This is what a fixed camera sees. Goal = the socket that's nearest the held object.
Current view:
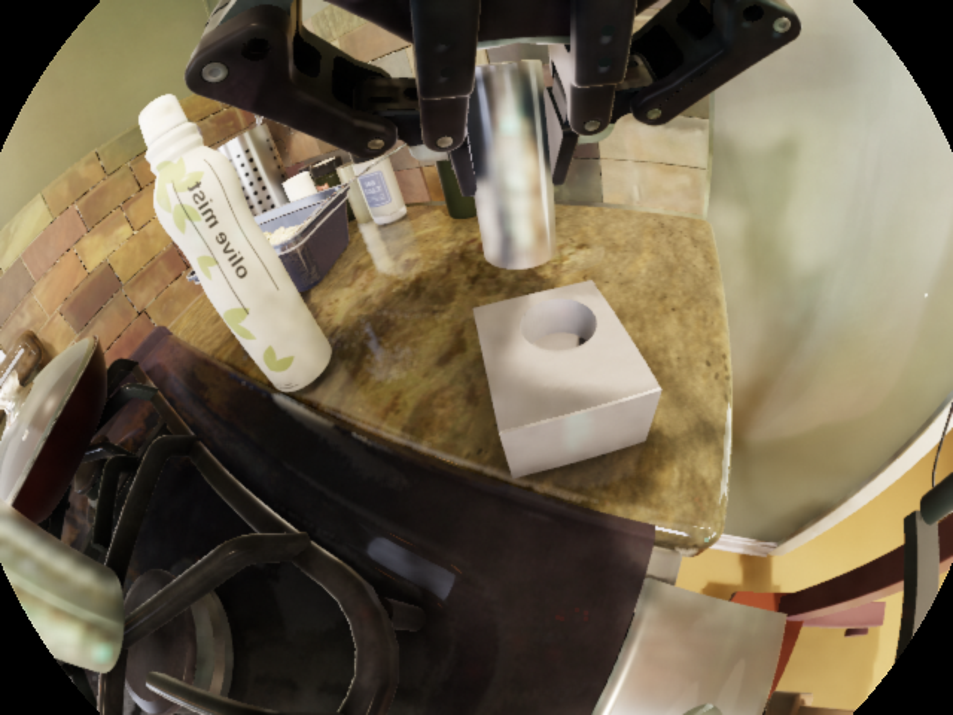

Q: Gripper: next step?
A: Swing the held object's rear end 3 deg left, pivoting on its leading end. Move the held object 13 mm right and 12 mm closer to the camera. Then slide it straight in.
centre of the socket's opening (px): [558, 322]
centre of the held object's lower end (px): [520, 251]
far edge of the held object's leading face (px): [519, 236]
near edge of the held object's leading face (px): [521, 270]
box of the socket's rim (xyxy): [520, 298, 596, 350]
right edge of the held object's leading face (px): [556, 249]
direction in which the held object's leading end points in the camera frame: [0.16, 0.70, 0.70]
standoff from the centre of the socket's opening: 32 mm
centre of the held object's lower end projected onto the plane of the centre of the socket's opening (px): [529, 308]
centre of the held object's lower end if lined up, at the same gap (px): [553, 262]
